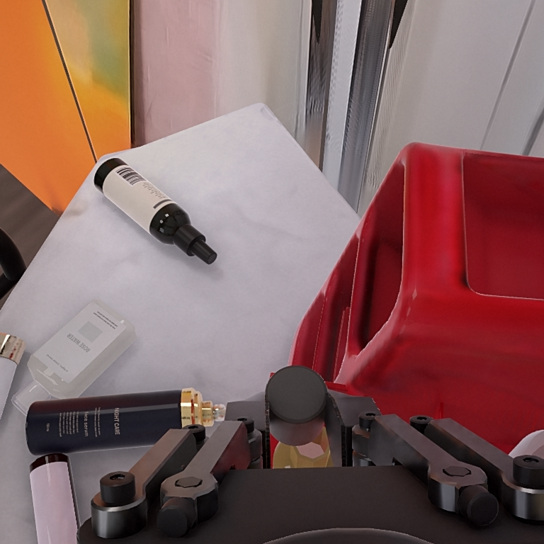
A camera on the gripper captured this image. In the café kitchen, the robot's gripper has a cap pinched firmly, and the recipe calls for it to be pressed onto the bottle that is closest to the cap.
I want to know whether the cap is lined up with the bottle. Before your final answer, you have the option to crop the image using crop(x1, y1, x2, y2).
crop(200, 350, 360, 510)
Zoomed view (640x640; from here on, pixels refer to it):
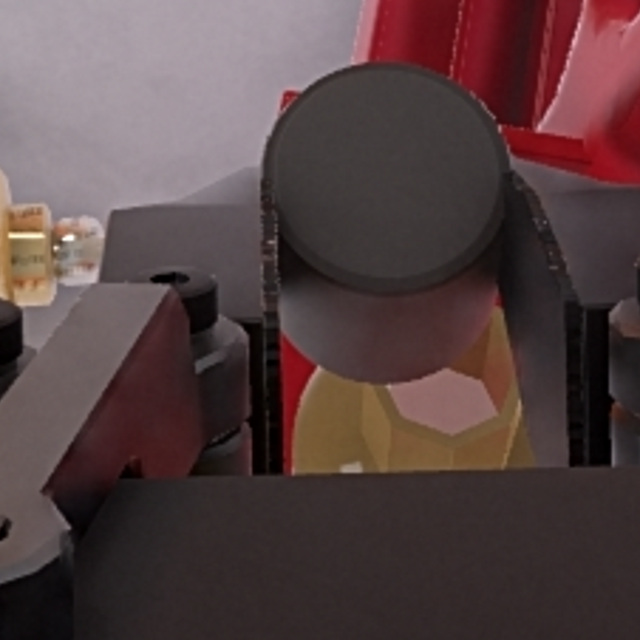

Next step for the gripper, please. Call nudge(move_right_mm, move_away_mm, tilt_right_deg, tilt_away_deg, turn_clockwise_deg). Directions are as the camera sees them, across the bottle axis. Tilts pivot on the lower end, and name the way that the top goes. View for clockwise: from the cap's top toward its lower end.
nudge(7.5, 4.4, 0, 0, 0)

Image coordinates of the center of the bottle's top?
(447, 367)

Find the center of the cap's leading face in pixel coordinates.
(381, 274)

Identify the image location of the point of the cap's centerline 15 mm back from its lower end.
(385, 209)

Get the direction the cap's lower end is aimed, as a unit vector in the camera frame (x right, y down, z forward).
[0.01, 0.58, 0.82]

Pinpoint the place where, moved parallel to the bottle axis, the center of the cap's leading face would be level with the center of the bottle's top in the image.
(372, 399)

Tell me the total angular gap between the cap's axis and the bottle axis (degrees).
0°
